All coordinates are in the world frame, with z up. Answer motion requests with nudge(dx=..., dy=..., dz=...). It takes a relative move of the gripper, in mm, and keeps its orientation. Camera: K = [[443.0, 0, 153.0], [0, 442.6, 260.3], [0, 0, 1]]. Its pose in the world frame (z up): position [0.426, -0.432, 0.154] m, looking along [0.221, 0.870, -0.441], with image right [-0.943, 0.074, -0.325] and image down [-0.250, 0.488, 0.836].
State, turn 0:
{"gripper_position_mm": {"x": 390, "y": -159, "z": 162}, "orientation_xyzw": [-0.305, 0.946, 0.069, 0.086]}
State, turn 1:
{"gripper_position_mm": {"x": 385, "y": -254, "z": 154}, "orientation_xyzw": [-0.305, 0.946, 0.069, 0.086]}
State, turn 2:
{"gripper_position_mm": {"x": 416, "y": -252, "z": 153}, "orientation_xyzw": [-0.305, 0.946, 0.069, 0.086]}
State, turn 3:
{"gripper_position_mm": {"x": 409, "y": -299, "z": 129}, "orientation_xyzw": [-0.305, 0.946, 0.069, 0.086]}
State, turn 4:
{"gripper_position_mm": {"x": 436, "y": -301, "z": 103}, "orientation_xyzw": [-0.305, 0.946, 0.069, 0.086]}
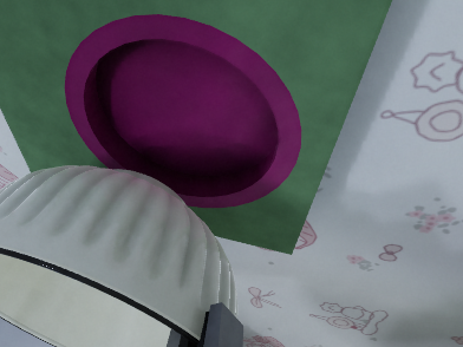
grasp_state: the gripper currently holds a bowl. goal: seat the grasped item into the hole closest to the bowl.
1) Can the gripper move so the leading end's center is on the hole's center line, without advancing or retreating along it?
nudge(dx=-12, dy=-31, dz=0)
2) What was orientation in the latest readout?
[-0.305, 0.946, 0.069, 0.086]
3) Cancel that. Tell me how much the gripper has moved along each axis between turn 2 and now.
{"x": 20, "y": -49, "z": -50}
